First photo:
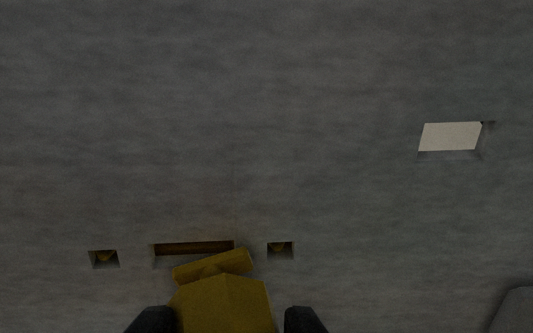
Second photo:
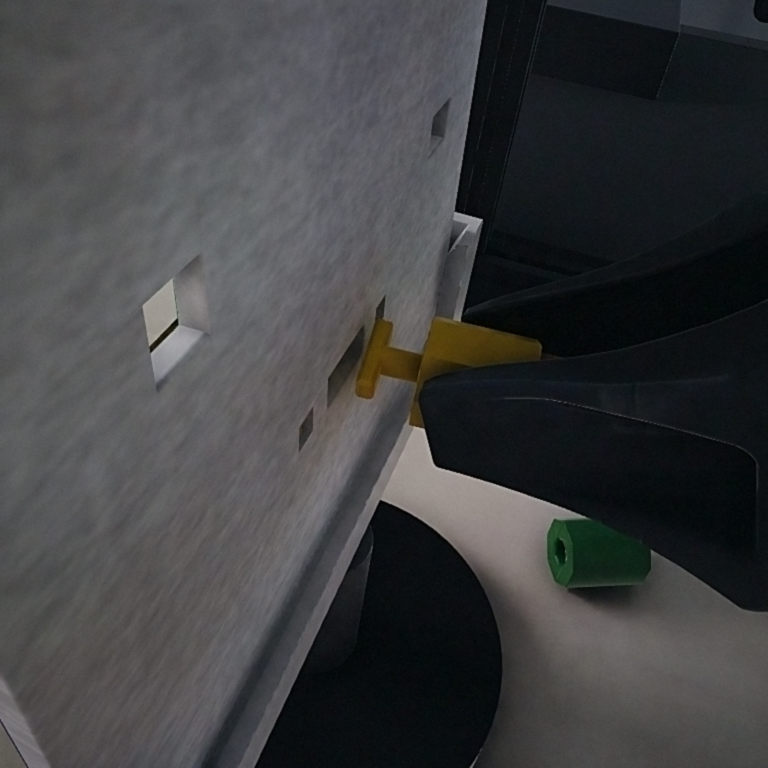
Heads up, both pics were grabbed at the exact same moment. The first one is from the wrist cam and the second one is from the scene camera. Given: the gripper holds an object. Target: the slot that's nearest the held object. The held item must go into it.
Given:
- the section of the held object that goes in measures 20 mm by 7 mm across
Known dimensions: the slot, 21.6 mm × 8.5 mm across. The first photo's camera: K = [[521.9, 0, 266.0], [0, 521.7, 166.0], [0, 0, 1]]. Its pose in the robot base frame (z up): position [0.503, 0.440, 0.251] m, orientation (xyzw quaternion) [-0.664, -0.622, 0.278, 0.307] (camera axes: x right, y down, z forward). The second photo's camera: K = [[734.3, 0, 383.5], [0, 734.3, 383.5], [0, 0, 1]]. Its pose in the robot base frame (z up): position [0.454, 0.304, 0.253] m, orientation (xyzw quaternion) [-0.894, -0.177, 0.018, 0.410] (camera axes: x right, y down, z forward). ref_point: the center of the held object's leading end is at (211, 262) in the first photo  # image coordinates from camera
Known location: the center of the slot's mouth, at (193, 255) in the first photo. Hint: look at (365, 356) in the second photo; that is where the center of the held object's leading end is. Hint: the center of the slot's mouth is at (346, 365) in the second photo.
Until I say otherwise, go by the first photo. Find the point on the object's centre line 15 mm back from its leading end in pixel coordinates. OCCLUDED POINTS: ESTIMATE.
(219, 312)
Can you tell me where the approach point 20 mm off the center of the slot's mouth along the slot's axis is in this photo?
(190, 320)
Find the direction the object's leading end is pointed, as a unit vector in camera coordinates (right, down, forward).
[-0.19, -0.65, 0.73]
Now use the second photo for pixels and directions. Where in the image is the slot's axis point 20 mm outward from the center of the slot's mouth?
(428, 389)
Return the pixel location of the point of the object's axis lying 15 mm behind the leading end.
(427, 370)
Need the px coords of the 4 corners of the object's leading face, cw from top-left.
(376, 315), (375, 333), (354, 398), (355, 381)
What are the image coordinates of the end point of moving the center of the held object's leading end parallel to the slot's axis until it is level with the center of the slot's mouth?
(354, 352)
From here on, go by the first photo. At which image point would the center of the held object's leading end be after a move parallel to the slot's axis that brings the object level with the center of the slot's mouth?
(211, 254)
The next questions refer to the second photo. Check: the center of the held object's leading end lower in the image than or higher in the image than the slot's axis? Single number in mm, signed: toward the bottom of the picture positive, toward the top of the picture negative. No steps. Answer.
-3.3
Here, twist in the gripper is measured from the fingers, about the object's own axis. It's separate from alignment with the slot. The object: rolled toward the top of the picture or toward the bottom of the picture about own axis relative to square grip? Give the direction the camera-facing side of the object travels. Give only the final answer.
Down
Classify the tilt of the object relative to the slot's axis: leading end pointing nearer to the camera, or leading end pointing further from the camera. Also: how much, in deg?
Nearer, 7°
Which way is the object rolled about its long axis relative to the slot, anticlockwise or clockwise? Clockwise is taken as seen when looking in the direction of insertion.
Anticlockwise
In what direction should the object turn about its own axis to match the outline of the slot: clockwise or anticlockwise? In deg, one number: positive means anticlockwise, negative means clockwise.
-14
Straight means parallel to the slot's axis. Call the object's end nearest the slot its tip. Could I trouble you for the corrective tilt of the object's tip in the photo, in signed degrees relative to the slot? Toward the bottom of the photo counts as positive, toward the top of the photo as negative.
-2°
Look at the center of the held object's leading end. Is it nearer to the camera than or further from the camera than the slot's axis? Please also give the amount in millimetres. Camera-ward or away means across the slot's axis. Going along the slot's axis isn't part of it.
Further, 3.6 mm
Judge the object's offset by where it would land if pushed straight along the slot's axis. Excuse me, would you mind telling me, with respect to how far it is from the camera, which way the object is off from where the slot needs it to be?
Too far from the camera
